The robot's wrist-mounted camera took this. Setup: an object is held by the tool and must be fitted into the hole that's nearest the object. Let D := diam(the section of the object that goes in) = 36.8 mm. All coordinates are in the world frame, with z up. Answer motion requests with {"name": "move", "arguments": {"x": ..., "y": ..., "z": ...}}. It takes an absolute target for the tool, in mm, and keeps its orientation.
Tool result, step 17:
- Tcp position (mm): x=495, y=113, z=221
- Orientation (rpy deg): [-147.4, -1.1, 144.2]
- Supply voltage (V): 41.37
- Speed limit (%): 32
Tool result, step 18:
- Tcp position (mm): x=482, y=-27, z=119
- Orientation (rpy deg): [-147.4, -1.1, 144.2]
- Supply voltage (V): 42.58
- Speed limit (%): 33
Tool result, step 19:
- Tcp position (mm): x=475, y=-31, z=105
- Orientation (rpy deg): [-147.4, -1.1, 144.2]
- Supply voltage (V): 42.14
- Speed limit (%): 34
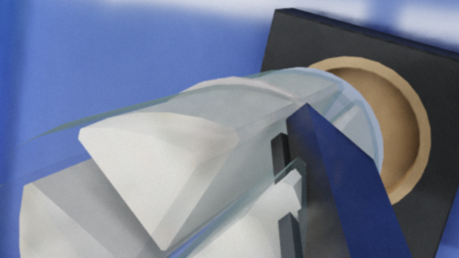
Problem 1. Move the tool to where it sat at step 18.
{"name": "move", "arguments": {"x": 482, "y": -27, "z": 119}}
